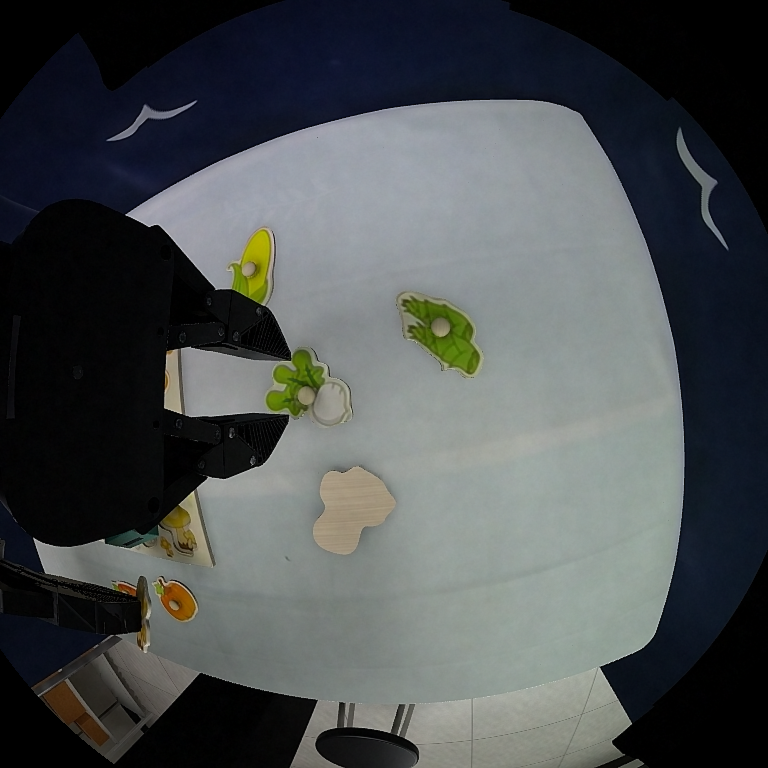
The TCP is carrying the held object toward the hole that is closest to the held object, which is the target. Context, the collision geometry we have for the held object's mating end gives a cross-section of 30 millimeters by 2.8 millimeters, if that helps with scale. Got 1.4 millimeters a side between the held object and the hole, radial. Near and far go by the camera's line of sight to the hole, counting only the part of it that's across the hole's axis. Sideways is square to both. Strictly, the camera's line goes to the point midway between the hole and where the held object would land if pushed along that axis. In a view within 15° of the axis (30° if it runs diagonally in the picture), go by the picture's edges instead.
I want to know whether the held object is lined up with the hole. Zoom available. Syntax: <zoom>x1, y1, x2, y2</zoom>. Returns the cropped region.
<zoom>50, 530, 250, 730</zoom>
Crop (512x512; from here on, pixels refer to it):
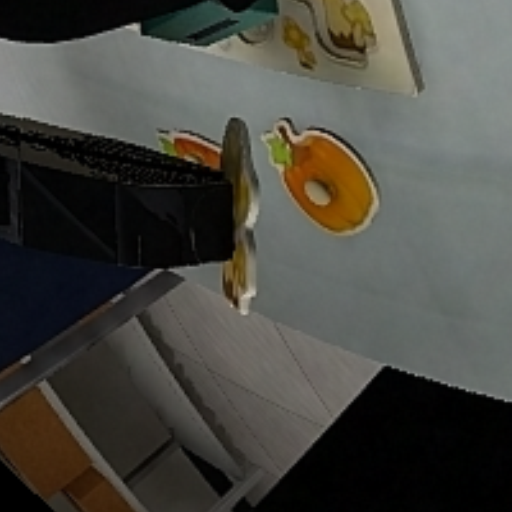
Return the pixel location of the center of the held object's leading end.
(233, 119)
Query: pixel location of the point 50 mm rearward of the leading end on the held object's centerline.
(239, 260)
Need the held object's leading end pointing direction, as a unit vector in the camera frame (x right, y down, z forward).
[-0.37, -0.58, 0.73]
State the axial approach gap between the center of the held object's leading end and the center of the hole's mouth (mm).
28 mm
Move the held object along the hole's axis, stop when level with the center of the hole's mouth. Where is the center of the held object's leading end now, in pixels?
(224, 39)
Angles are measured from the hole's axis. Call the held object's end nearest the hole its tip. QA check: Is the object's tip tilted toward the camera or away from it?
The tip is tilted 13° away from the camera.
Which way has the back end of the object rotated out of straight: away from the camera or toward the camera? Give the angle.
Toward the camera, 13°
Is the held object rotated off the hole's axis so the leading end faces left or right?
Right
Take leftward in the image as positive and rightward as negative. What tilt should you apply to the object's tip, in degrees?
8°
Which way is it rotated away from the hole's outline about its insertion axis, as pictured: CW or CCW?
CCW
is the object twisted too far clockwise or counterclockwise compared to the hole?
counterclockwise
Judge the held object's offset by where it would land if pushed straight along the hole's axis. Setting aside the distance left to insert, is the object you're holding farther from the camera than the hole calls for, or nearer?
Farther
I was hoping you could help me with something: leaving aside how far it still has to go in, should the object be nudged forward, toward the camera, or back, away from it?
forward
